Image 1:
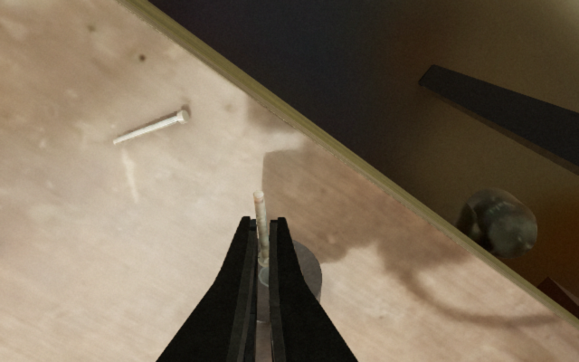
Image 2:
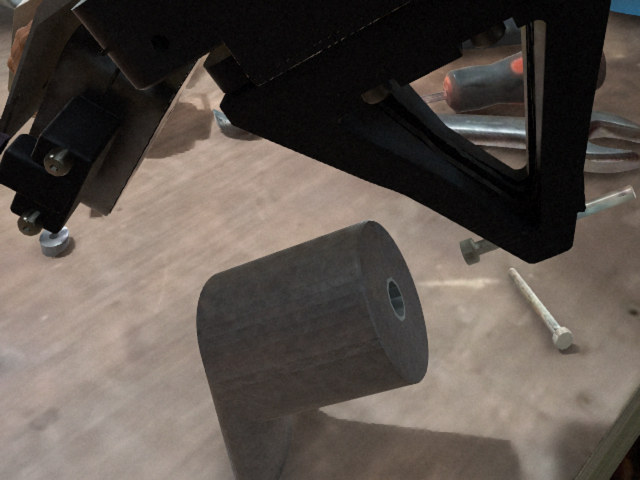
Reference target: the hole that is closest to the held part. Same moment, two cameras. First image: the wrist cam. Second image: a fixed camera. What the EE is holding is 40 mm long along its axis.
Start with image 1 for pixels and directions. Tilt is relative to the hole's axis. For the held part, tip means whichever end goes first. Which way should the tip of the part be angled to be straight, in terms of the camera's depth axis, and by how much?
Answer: Toward the camera, 2°
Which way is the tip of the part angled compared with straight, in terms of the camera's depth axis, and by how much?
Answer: Away from the camera, 2°
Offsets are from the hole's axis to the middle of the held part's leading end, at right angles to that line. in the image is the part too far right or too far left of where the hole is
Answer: too far left
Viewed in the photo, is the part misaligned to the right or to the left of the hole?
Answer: Left
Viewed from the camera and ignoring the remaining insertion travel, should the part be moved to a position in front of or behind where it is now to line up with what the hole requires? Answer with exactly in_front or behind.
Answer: behind
